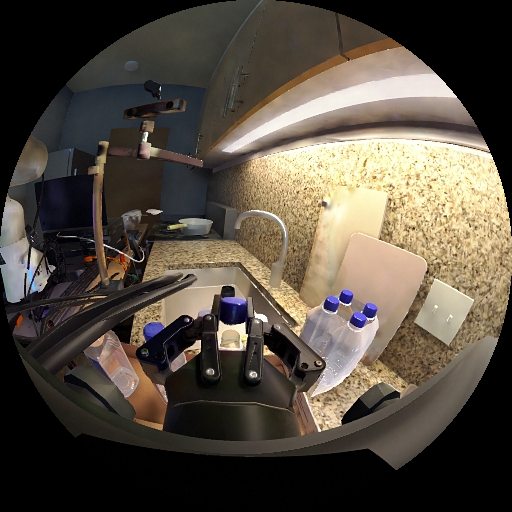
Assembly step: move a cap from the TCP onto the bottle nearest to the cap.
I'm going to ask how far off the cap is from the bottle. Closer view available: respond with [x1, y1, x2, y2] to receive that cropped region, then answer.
[180, 290, 280, 390]
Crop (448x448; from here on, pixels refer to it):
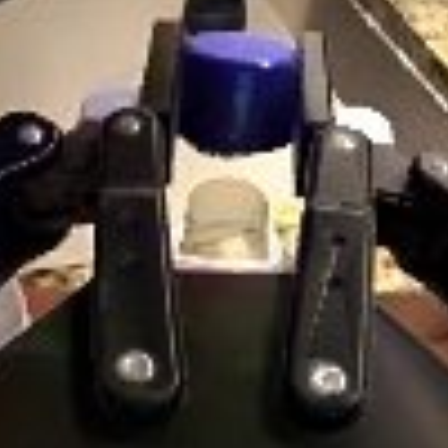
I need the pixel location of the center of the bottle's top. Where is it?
(227,204)
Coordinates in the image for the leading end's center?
(233,131)
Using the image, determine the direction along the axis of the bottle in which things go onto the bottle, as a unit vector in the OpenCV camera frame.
[-0.14, 0.94, 0.33]
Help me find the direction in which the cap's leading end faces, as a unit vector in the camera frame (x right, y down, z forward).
[-0.11, 0.99, -0.01]
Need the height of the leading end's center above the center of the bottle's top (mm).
37.1 mm
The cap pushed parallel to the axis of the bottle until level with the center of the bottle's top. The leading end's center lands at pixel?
(225,233)
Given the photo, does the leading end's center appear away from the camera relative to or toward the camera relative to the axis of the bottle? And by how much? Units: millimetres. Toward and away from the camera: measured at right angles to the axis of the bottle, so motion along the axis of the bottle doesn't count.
toward, 11.5 mm
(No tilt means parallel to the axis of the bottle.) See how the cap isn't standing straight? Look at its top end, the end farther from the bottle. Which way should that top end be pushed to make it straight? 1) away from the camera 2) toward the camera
2
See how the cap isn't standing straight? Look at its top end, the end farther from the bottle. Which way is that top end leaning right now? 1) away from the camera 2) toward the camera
1
